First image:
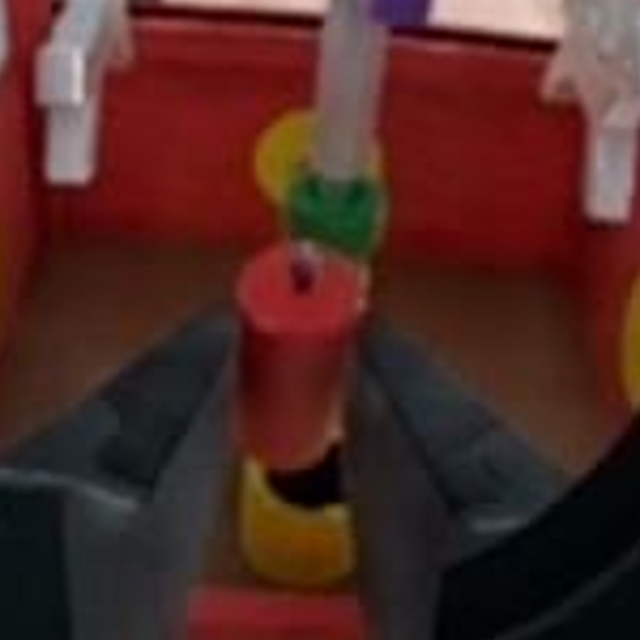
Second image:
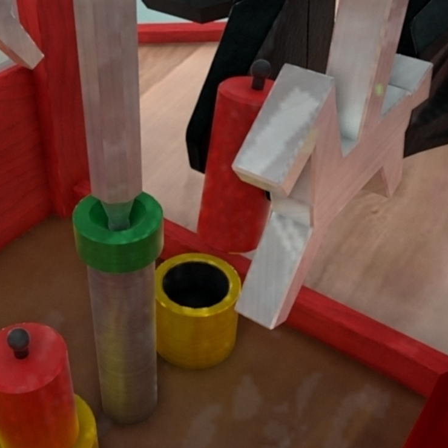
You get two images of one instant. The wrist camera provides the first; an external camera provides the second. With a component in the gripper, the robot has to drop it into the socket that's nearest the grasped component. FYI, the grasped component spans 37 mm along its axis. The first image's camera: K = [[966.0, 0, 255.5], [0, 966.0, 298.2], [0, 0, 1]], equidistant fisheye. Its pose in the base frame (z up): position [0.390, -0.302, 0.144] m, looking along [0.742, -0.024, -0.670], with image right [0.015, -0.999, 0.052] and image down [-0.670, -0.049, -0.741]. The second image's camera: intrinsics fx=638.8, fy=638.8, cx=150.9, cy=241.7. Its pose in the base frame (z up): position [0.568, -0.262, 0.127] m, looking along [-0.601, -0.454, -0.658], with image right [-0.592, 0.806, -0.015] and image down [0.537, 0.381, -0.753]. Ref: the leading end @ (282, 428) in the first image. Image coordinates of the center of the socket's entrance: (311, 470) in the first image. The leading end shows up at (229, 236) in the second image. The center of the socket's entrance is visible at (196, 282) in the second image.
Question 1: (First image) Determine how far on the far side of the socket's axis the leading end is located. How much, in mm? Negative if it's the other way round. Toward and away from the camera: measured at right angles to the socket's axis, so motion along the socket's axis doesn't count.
-4

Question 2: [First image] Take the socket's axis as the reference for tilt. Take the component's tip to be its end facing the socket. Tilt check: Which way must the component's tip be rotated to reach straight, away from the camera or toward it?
The tip must be rotated 10.0° toward the camera.

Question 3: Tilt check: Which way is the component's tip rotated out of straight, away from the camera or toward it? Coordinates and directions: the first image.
The tip is rotated 10.0° away from the camera.
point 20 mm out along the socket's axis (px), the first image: (325, 382)
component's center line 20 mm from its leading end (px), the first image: (293, 347)
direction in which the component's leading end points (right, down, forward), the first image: [-0.04, 0.61, 0.79]
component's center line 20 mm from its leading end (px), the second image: (245, 149)
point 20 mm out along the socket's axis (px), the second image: (199, 212)
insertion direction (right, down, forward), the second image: [0.01, 0.75, 0.66]
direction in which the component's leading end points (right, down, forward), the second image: [-0.09, 0.83, 0.55]
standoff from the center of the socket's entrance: 14 mm
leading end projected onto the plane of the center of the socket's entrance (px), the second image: (225, 283)
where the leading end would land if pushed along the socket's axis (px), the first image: (275, 486)

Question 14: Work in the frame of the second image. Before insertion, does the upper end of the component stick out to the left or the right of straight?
right

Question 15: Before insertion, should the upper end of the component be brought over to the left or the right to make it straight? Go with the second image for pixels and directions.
left
